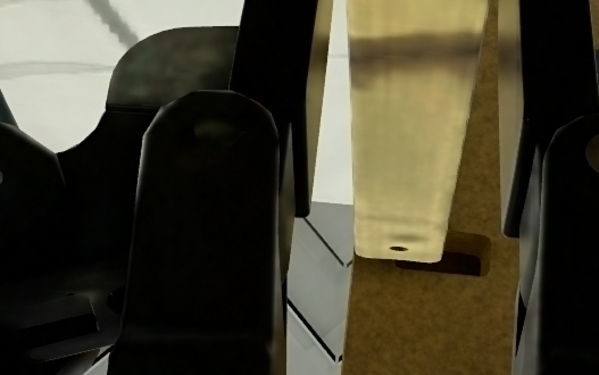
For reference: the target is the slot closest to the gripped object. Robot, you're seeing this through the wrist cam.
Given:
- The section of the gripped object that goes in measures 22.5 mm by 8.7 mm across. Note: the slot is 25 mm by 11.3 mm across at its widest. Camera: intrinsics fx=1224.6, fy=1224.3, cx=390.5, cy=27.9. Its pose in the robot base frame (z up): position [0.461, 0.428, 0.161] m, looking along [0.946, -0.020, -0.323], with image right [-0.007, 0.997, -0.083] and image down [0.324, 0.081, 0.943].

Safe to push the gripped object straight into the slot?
No. Tilt the gripped object's tail end 4 degrees toward the bottom of the picture, pivoting on its leading end. Move the gripped object 11.7 mm right and 0.9 mm toward the bottom of the picture. Then slide it straight in.

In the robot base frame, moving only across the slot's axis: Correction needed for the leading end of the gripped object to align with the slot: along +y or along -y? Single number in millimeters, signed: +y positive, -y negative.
11.7

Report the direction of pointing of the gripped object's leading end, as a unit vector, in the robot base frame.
[1.00, 0.00, 0.08]

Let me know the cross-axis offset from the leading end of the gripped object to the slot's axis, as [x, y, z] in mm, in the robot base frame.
[0.0, 11.7, 0.0]

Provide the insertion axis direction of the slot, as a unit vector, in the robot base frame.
[1.00, 0.00, 0.00]

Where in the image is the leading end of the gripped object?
[398, 245]

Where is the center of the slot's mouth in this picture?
[443, 251]

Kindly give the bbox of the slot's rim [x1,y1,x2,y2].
[394, 227, 491, 276]

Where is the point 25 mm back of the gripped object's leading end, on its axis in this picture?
[400, 221]

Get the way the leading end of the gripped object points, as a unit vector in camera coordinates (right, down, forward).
[-0.01, 0.40, 0.92]

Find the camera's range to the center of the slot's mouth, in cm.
32.7 cm

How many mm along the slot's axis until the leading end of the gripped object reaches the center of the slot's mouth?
Hard to tell when looking along the axis: roughly 0 to 31 mm. A look from the side would settle it.

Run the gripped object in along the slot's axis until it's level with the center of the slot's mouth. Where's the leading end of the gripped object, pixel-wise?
[398, 247]
